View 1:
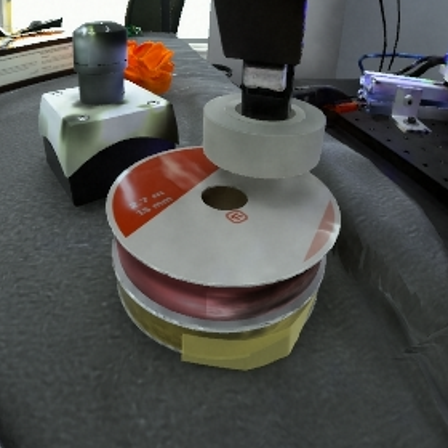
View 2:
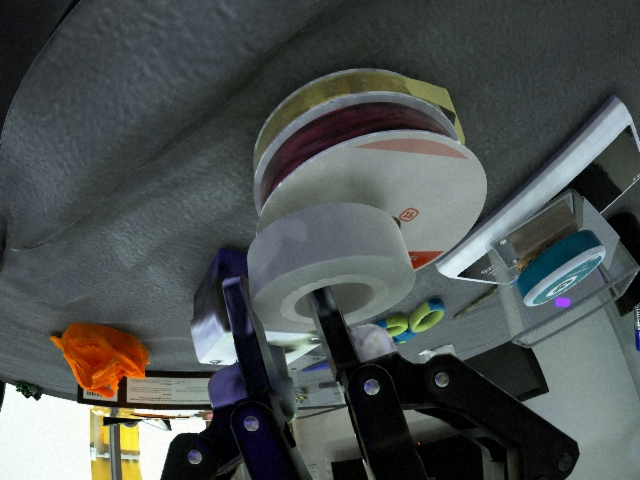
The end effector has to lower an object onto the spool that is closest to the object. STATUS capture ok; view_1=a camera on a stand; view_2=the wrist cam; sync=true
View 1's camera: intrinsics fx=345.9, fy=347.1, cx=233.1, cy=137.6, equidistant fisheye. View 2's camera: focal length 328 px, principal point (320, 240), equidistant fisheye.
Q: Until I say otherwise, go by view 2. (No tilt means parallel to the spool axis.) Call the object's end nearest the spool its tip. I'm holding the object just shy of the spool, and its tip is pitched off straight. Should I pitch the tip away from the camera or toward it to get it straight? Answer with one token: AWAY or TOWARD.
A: AWAY

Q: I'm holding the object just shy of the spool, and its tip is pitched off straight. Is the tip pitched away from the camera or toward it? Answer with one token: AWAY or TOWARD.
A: TOWARD

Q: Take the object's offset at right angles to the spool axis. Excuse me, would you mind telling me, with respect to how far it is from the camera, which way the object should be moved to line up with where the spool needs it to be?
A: Farther from the camera

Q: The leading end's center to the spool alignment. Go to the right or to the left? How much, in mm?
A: right, 22 mm
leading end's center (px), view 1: (261, 149)
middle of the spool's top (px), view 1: (224, 196)
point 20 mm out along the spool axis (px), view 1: (227, 153)
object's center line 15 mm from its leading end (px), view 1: (264, 118)
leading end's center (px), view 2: (324, 253)
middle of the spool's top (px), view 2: (378, 232)
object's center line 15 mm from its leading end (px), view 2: (333, 291)
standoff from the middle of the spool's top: 13 mm
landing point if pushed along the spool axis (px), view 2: (318, 225)
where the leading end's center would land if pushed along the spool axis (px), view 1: (258, 172)
